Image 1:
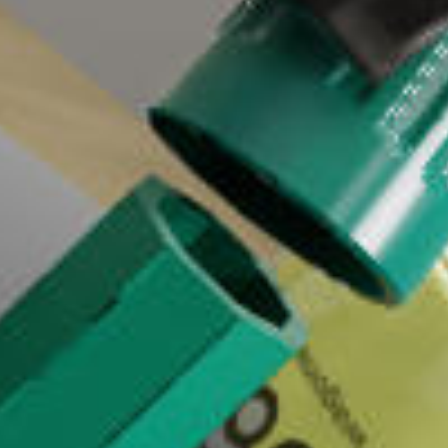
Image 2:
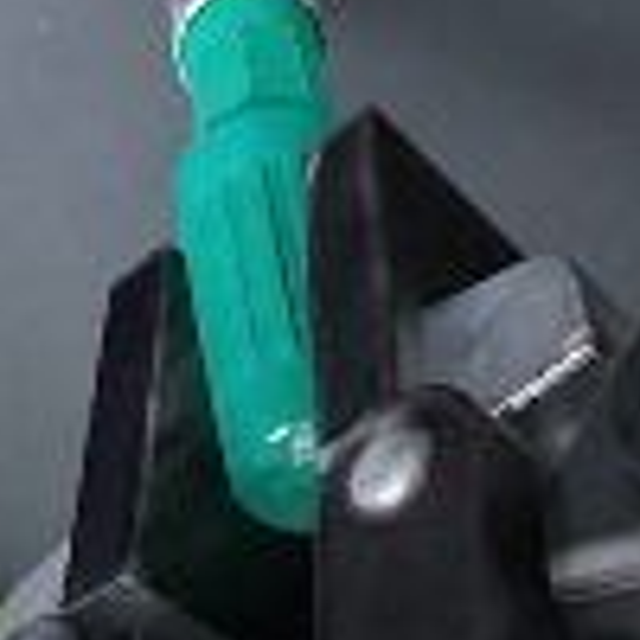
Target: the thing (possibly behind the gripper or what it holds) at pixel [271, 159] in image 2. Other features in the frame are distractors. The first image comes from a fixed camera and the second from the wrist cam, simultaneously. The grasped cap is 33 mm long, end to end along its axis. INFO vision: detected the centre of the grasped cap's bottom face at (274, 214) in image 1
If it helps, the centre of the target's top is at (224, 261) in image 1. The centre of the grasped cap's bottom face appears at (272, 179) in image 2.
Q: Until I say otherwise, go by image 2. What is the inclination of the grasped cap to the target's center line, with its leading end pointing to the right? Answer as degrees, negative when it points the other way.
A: -1.0
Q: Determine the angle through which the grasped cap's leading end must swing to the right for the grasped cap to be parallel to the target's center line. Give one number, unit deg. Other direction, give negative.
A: 1.0
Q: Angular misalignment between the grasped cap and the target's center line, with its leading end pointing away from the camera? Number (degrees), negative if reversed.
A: -22.2
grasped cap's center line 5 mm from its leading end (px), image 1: (330, 142)
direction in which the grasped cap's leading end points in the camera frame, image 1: [-0.57, 0.79, -0.23]
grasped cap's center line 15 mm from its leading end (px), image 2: (298, 309)
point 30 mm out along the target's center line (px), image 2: (298, 316)
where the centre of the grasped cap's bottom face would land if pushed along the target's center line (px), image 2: (269, 163)
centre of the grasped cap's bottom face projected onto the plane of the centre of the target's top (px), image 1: (225, 260)
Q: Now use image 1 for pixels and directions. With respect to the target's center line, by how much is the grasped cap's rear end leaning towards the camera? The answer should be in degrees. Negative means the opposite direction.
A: -20.9
